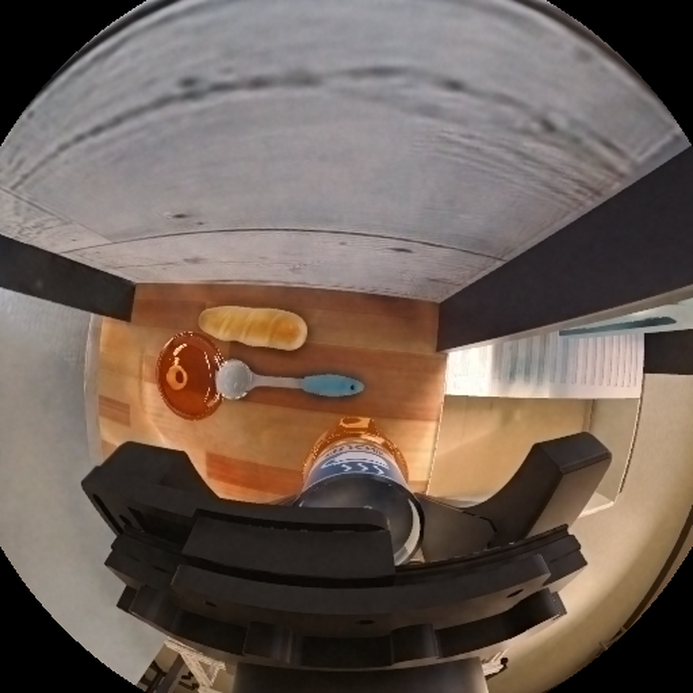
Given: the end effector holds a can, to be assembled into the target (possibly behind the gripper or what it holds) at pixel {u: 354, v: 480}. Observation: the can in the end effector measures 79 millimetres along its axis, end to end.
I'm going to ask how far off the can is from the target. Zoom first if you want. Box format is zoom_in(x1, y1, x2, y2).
zoom_in(250, 380, 440, 570)
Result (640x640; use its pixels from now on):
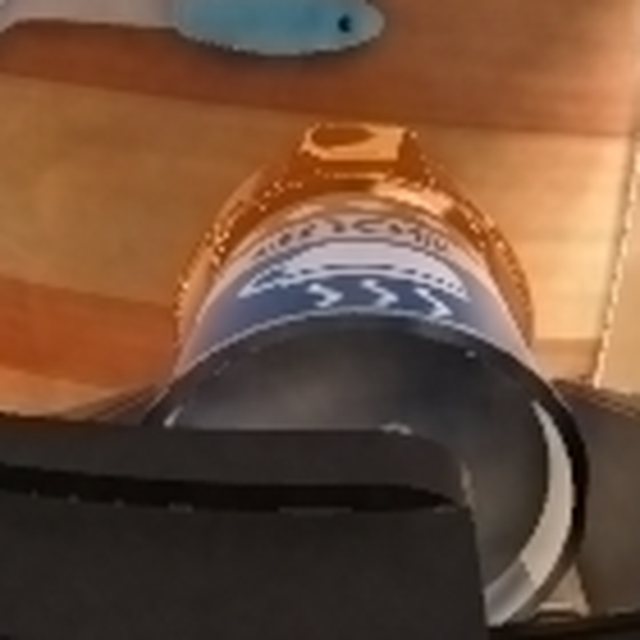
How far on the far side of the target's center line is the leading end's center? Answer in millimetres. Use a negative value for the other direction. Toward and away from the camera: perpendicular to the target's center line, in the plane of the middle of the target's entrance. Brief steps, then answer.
Leading end at (353, 331), target at (352, 339)
Gap along the axis ≈ 8.3 mm
Pushed straight in, it lands at (353, 316)
Its miss has a component of 23.4 px nearer to the camera
Scale that way ≈ 3.79 px/mm
Offset = 23.4 / 3.79 = 6.2 mm
Final answer: -6.2
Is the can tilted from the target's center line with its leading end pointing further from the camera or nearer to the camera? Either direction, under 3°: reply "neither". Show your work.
If it were straight, the can would be seen about 26° from end-on
It's seen about 21° from end-on
Its rear end leans 26 - 21 = 5° nearer to the camera, so its leading end points further from the camera
Final answer: Further
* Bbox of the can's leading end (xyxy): [207, 192, 500, 455]
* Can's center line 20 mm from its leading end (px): (354, 366)
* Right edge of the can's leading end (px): (500, 323)
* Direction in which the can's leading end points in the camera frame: [0.02, 0.11, 0.99]
